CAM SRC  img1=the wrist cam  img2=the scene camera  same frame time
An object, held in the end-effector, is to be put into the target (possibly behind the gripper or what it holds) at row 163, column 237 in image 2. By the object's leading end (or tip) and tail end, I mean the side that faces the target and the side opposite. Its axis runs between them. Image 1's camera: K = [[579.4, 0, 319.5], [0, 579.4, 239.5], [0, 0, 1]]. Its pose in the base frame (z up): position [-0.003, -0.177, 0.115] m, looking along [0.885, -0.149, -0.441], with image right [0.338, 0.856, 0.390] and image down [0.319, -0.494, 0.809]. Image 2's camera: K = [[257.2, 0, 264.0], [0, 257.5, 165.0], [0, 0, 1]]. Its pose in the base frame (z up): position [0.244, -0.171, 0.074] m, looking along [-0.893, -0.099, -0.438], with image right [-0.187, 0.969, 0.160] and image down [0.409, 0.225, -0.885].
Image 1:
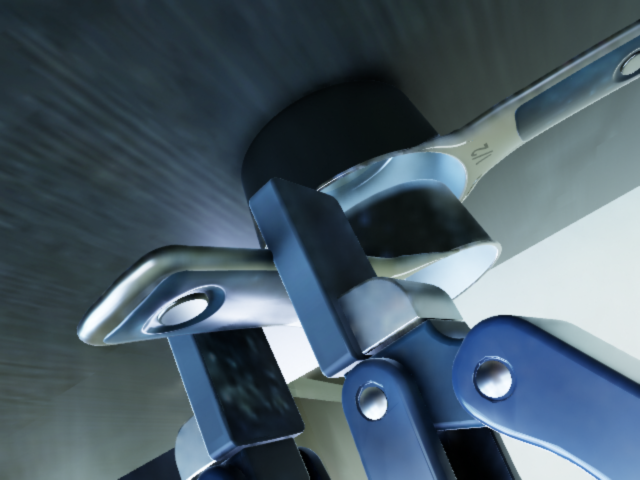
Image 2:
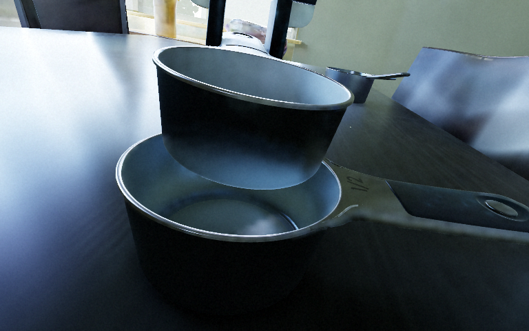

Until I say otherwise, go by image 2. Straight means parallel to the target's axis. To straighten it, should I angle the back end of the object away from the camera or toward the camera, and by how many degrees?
Away from the camera, 4.5 degrees
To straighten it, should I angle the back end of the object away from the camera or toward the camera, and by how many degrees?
Away from the camera, 4.5 degrees
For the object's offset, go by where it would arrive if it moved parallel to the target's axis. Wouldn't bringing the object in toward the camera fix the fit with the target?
Yes
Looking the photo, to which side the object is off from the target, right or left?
Right
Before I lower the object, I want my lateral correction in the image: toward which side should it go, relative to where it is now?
The left.
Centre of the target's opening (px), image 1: (368, 226)
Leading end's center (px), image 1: (371, 232)
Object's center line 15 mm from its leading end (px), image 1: (396, 272)
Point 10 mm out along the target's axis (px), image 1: (382, 251)
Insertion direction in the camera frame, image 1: [-0.39, -0.81, 0.44]
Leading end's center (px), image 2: (244, 145)
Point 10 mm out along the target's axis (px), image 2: (241, 136)
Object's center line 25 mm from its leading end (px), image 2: (257, 72)
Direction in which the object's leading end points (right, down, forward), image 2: [-0.20, 0.84, 0.50]
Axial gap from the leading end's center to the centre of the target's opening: 0.48 cm
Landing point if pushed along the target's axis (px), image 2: (242, 157)
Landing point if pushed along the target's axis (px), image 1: (365, 220)
